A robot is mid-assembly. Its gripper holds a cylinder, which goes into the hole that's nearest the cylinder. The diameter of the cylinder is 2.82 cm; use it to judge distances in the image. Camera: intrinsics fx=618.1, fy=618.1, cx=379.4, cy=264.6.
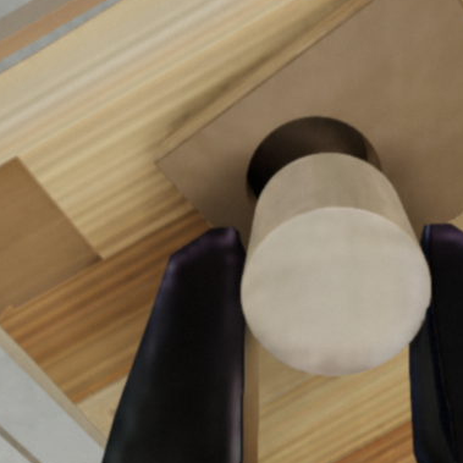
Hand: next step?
Tilt the cylinder's rear end 5.4° right, pivoting on its leading end. Move the cylinder 3.3 mm to the near side. Then push it straight in.
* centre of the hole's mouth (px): (316, 185)
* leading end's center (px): (329, 224)
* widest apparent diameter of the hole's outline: 138 px
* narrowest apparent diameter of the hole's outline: 132 px
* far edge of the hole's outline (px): (339, 244)
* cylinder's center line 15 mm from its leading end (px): (333, 256)
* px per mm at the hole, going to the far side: 4.6
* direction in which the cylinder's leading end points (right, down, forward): [-0.11, -0.42, 0.90]
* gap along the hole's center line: 15.0 mm
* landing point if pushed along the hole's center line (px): (320, 200)
